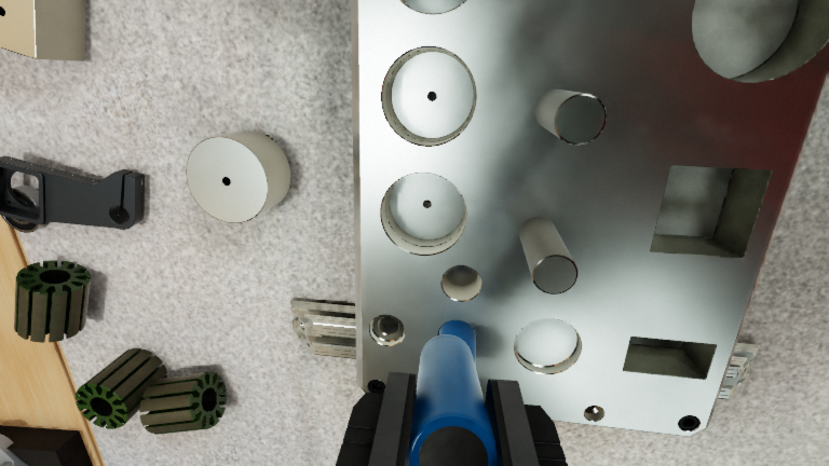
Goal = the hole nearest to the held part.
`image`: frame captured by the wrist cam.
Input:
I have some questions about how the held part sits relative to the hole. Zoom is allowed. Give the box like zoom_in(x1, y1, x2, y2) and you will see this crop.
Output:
zoom_in(270, 146, 590, 466)
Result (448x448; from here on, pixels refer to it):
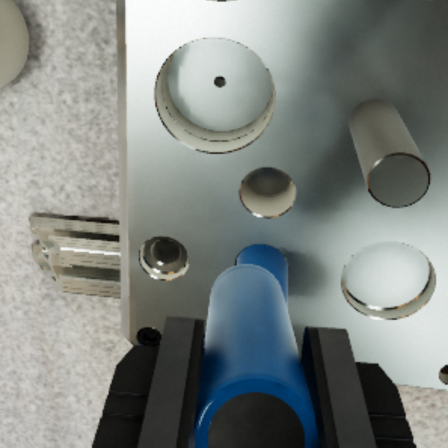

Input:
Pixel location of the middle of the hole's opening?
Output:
(267, 192)

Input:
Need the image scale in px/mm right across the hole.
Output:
3.0

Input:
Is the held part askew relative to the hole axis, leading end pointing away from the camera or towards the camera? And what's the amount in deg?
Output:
19° away

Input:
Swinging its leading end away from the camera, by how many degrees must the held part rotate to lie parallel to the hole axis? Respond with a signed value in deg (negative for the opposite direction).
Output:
-19

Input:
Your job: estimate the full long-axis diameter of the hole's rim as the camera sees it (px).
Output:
55

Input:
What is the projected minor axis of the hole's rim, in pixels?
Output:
48

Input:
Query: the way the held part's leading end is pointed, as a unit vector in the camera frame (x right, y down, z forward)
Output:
[0.05, -0.02, 1.00]

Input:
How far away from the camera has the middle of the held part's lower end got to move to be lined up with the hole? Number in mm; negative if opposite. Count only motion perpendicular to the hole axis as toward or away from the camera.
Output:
0.1

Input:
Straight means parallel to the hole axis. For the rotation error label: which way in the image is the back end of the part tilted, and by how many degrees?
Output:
Right, 3°

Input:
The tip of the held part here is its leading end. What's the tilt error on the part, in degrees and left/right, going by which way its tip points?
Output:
3° left

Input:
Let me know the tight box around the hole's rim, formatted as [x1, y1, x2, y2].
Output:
[240, 167, 294, 216]

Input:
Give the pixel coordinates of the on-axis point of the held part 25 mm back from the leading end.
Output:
(249, 337)

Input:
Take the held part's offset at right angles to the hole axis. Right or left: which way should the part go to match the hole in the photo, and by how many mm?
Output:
Right, 3.3 mm

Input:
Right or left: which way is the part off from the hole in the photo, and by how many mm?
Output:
Left, 3.3 mm

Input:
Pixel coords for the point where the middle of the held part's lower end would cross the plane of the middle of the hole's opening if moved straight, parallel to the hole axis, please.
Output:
(257, 191)

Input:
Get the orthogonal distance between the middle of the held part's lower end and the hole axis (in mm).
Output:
3.3
